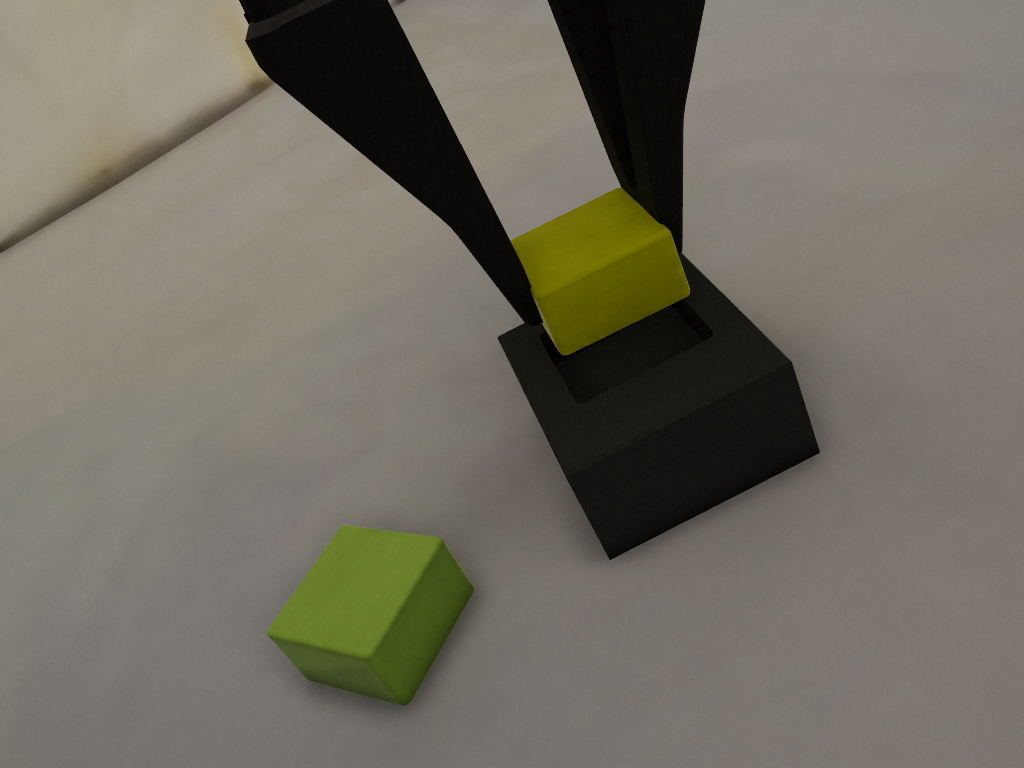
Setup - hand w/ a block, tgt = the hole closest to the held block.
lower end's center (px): (605, 298)
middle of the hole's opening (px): (621, 335)
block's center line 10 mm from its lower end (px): (589, 257)
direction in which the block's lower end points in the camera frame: [0.37, 0.76, 0.53]
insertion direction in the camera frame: [0.39, 0.74, 0.55]
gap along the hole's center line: 8 mm
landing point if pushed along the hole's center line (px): (619, 329)
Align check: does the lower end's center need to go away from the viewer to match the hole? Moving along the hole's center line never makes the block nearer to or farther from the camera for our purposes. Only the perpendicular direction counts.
no
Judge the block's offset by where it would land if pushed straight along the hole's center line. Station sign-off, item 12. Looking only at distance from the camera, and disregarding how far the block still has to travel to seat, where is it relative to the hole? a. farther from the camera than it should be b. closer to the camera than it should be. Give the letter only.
a
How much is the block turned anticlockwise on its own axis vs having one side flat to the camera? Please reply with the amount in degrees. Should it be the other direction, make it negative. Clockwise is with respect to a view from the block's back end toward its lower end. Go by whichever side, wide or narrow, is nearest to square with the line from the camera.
8.2
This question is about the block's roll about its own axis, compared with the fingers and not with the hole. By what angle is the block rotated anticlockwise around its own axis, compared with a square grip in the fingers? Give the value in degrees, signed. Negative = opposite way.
0.4
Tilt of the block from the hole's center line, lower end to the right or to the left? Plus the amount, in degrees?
left, 1.4°
